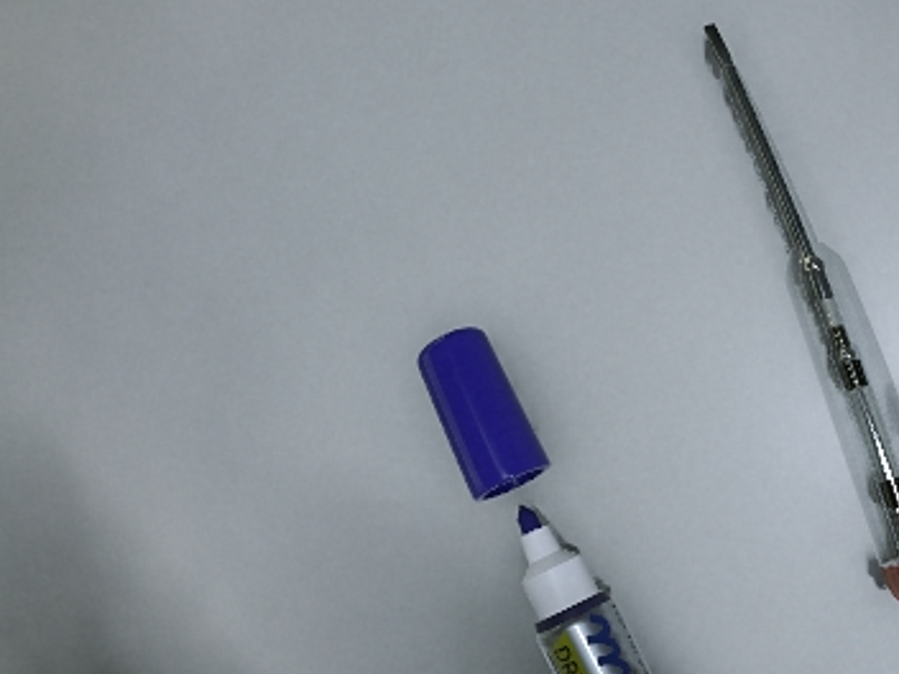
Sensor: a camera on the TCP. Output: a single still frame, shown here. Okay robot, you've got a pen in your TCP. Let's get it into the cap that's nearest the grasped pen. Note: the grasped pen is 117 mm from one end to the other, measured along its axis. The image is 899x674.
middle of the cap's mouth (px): (513,483)
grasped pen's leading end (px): (520,503)
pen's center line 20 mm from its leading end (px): (559,585)
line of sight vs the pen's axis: 84 degrees
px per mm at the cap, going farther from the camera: 0.6
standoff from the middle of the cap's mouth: 4.8 mm
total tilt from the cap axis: 0 degrees
